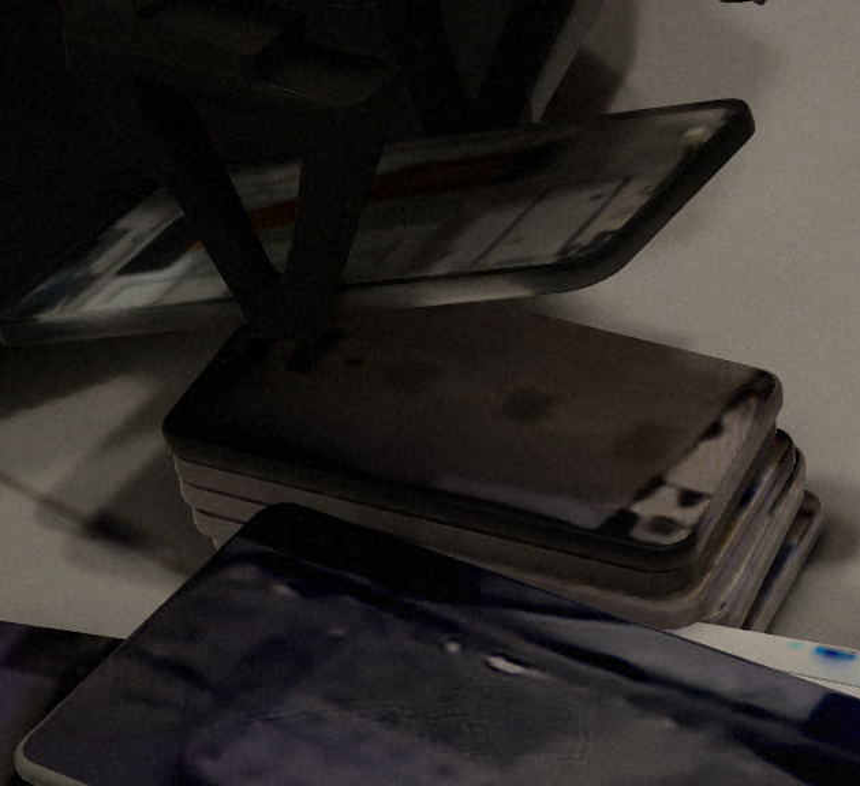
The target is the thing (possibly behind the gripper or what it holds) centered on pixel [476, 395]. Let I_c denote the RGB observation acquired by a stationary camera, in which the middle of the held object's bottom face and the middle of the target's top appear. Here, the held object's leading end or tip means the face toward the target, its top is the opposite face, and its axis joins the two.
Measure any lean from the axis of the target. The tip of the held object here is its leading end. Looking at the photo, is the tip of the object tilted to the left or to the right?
To the right.

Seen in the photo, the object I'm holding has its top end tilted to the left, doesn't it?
Yes

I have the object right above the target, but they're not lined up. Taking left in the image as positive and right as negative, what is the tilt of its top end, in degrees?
14°

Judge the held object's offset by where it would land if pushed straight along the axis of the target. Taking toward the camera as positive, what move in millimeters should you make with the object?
10.3 mm

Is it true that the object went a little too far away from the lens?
Yes

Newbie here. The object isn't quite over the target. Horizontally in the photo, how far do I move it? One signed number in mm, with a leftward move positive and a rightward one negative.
-18.3 mm

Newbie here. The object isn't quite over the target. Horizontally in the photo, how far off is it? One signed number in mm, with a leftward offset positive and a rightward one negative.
+18.3 mm

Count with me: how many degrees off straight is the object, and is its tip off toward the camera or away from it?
10 degrees, toward the camera.

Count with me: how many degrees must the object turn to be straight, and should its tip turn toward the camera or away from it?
10 degrees, away from the camera.

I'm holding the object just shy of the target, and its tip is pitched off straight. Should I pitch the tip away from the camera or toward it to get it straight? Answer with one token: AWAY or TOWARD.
AWAY
